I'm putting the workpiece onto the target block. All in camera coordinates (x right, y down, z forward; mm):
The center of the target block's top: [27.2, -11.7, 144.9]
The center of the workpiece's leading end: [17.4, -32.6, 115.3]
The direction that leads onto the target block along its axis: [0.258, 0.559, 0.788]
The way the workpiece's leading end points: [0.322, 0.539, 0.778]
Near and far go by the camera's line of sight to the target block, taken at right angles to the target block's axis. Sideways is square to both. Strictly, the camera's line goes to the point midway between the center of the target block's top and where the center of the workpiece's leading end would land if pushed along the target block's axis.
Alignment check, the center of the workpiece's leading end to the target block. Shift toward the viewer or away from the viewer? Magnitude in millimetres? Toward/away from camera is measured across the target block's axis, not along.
0.0 mm
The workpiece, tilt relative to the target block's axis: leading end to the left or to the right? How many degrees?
4° right
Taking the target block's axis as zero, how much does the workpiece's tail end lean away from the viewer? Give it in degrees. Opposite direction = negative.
-1
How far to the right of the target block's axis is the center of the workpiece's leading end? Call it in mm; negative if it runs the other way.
-0.1
